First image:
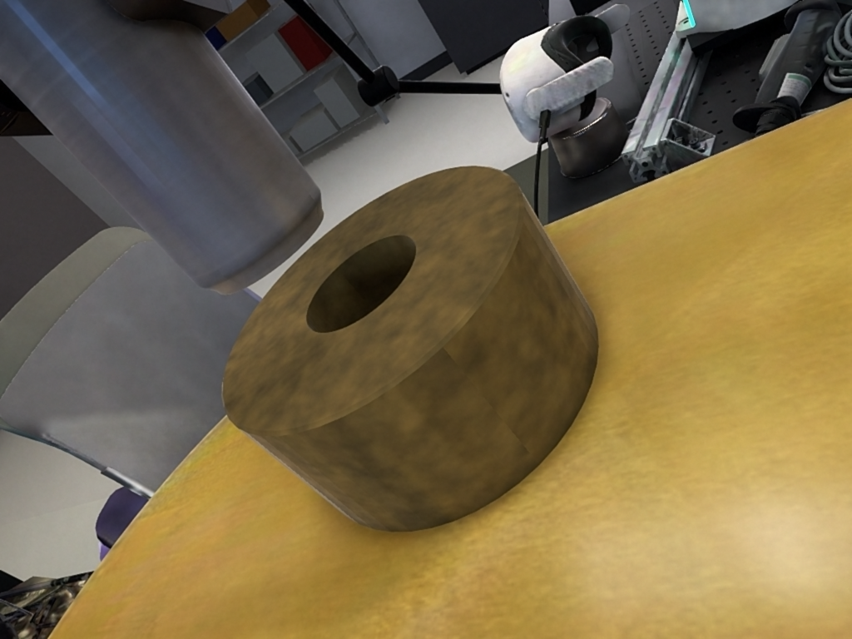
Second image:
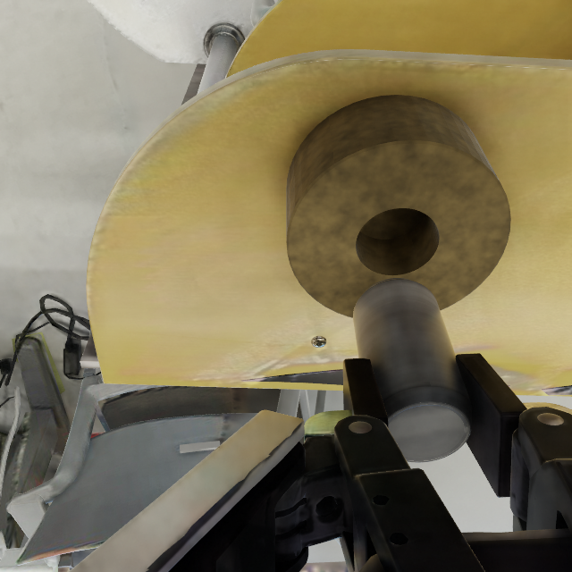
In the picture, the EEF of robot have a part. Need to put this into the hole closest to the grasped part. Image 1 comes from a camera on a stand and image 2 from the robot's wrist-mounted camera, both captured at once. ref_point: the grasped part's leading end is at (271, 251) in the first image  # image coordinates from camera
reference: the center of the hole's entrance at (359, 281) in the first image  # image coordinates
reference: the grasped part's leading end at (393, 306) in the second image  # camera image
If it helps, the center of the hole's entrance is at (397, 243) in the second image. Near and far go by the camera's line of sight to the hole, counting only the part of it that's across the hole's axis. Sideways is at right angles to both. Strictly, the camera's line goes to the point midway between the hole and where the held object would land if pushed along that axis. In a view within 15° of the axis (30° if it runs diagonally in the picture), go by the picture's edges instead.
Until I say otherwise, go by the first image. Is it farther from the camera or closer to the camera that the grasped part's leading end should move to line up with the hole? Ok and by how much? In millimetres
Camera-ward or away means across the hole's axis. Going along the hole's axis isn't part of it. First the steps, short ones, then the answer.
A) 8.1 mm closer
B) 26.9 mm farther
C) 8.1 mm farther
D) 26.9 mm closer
The first image: leading end at (271, 251), hole at (359, 281)
The second image: leading end at (393, 306), hole at (397, 243)
Let g be the gap along the axis, d the offset away from the first image's camera, and s the offset to the right in the first image
s ≈ -8.9 mm
In the first image it looks 14.6 mm out along the axis: 0.91 g + 0.41 d + 0.02 s = 14.6
In the second image it looks 20.3 mm out along the axis: 0.61 g - 0.76 d - 0.23 s = 20.3
Solving: g = 19.9 mm, d = -8.1 mm
Answer: C
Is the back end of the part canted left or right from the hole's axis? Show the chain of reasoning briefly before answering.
Leading end at (271, 251)
30 mm back along its center line: (150, 107)
If it were straight, that would be at (143, 113)
The difference has a component of 8.8 px right
At about 6.34 px/mm, that's 8.8 / 6.34 = 1.4 mm
Its back end leans asin(1.4 / 30) = 3° that way, so its leading end points left
Answer: right
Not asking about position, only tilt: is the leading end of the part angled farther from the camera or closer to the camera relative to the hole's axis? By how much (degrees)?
closer, 4°
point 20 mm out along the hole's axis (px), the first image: (298, 210)
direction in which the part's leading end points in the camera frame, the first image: [0.53, 0.72, 0.45]
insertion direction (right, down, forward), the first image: [0.54, 0.66, 0.52]
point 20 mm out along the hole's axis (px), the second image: (406, 280)
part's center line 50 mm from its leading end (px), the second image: (421, 422)
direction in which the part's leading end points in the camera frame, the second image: [0.00, -0.58, 0.81]
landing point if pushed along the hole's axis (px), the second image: (385, 269)
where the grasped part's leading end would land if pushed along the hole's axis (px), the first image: (338, 322)
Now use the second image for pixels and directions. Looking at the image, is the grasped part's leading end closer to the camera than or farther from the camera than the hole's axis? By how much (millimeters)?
farther, 10.5 mm
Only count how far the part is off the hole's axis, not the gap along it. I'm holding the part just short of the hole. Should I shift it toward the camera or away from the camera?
I should shift it toward the camera.
